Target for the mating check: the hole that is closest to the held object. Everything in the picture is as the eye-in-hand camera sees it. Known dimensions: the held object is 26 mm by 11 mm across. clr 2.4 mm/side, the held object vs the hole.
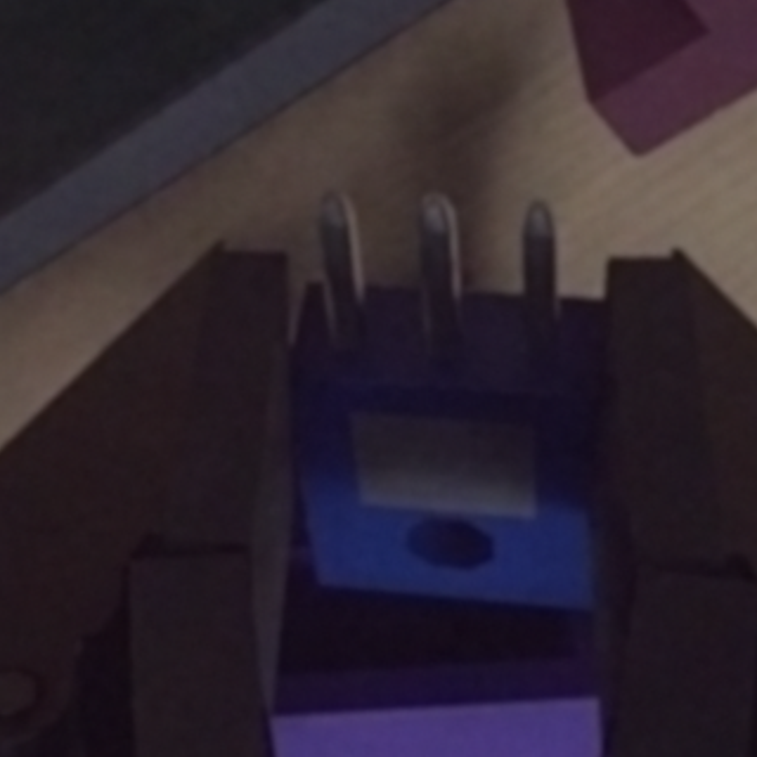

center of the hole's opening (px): [402, 602]
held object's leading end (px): [461, 550]
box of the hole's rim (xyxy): [238, 530, 578, 678]
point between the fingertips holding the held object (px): [442, 391]
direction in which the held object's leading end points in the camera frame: [0.15, 0.62, 0.77]
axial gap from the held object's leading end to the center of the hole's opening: 1.0 mm
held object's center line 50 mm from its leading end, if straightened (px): [445, 127]
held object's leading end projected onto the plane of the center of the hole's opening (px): [461, 557]
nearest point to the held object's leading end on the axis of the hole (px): [401, 595]
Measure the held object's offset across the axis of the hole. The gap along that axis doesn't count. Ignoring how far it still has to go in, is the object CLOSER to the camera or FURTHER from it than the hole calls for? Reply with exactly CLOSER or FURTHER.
FURTHER
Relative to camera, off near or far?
Far
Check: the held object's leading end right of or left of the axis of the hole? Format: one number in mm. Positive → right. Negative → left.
5.8
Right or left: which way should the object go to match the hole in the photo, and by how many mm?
Left, 5.8 mm
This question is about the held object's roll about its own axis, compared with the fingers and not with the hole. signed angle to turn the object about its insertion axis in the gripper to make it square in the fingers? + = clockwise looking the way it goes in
-6°
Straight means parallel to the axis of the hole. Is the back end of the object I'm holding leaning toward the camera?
Yes.
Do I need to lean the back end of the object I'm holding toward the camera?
No.
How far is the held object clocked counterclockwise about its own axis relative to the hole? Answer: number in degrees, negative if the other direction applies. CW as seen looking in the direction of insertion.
-12
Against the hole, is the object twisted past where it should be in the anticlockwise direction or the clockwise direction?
clockwise
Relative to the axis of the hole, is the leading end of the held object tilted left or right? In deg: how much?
right, 1°
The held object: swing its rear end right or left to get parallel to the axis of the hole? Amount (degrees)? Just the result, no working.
right, 1°
